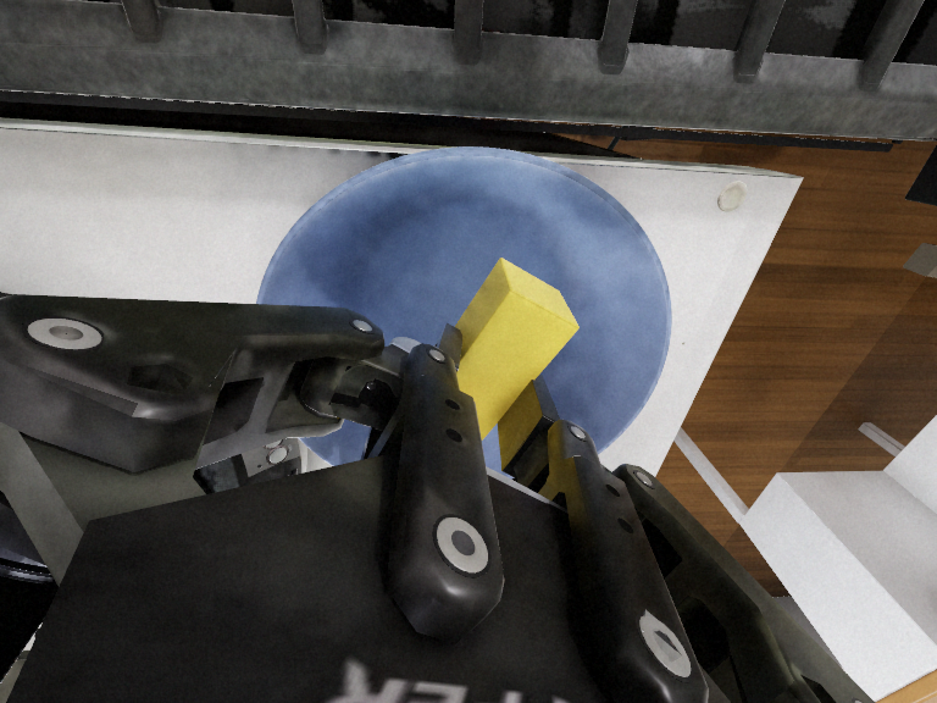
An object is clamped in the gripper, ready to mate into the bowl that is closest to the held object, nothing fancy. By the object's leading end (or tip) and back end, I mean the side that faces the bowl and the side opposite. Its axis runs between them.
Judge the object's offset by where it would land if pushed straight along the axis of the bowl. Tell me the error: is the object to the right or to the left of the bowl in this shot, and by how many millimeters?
To the right, 2 millimeters

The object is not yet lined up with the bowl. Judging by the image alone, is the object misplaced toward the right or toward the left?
Toward the right

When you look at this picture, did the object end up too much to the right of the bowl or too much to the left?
right

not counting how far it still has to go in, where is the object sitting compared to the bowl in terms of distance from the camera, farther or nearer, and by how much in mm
nearer, 11 mm

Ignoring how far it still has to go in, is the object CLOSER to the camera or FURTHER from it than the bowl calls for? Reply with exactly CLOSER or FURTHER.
CLOSER
